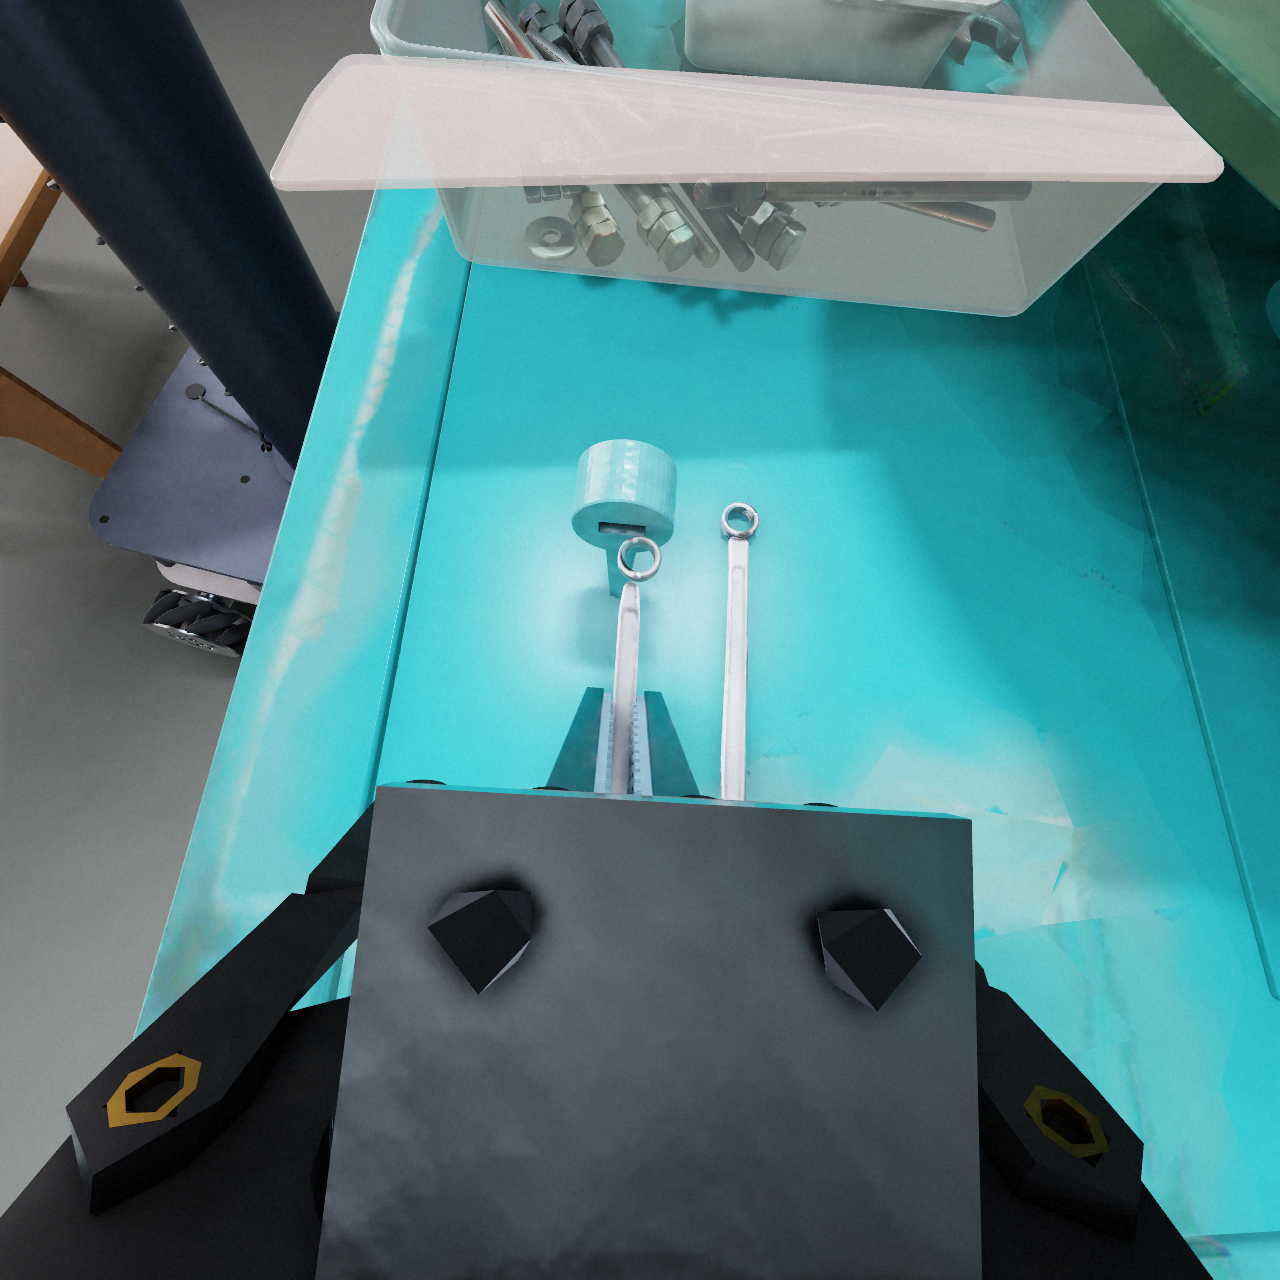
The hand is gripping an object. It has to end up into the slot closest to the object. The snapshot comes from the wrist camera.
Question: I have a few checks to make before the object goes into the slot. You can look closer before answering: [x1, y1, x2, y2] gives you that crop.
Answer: [530, 470, 770, 710]
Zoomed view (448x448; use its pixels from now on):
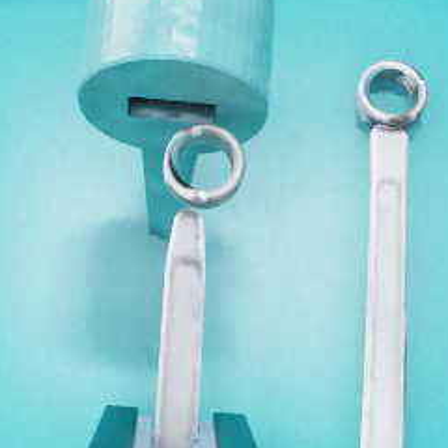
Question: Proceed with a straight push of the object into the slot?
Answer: Not yet. Tilt the object's tail end 8° to the near side, pivoting on its leading end. Move the object 5 mm left. Then push it straight in.
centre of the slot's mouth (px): (172, 110)
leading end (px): (206, 127)
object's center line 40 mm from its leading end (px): (190, 392)
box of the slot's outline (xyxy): [127, 96, 218, 124]
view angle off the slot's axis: 61°
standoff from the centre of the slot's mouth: 2 mm
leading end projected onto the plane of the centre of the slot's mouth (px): (207, 113)
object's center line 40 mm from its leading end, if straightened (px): (185, 385)
